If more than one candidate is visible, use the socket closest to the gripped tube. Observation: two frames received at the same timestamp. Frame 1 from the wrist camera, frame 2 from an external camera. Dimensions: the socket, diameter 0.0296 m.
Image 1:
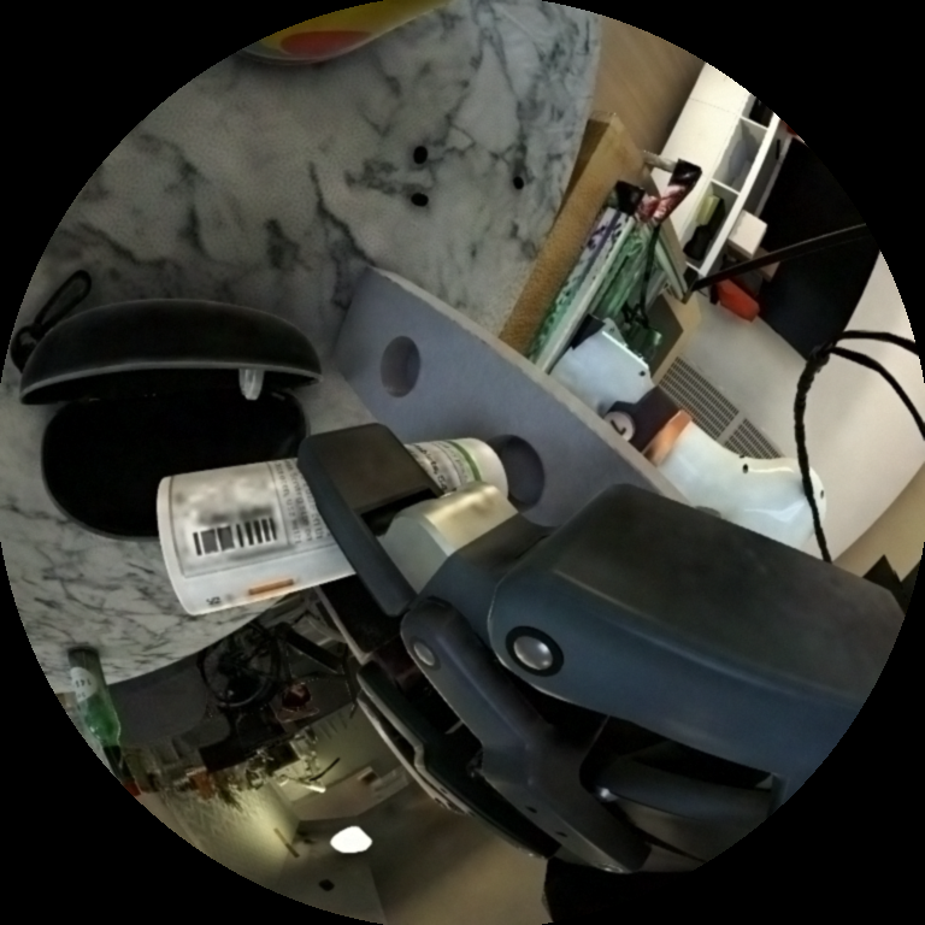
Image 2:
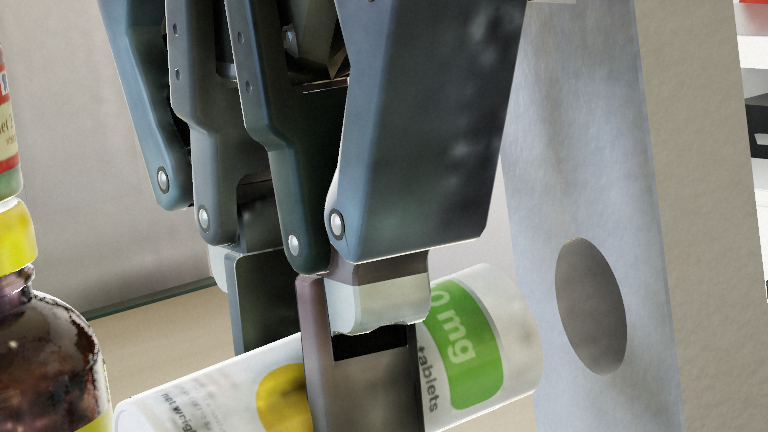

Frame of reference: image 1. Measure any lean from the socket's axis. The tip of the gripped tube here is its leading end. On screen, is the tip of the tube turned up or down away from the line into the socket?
down

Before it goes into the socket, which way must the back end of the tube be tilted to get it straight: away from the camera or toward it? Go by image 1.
The back end must be tilted 7.2° toward the camera.

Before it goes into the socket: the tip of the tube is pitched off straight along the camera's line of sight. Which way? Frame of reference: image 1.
Toward the lens
